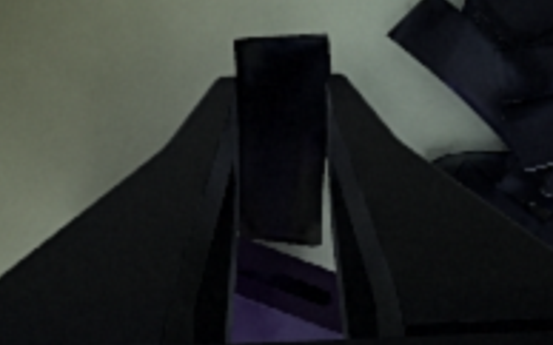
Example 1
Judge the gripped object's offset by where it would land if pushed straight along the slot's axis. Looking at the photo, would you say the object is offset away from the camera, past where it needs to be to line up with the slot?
Yes

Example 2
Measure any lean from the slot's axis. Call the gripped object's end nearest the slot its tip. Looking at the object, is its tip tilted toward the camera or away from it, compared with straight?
away

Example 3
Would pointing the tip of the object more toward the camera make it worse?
No

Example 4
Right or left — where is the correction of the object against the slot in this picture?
Right

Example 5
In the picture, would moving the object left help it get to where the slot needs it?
No

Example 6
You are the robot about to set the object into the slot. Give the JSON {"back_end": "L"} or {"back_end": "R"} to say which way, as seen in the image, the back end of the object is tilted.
{"back_end": "L"}
